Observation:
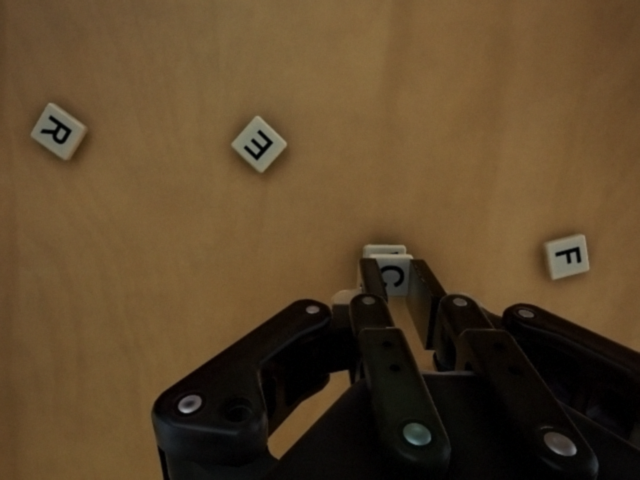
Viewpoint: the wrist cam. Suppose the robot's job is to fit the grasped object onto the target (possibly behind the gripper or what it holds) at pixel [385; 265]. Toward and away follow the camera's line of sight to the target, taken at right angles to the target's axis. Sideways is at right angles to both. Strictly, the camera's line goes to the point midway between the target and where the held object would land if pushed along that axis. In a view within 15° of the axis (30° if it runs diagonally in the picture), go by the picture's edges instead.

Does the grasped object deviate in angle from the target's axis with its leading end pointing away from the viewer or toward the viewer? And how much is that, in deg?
3.0 deg toward
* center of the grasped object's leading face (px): (389, 273)
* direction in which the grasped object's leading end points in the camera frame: [0.00, -0.27, 0.96]
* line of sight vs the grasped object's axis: 23.0 deg
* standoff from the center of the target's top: 1.2 cm
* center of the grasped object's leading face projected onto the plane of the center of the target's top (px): (384, 265)
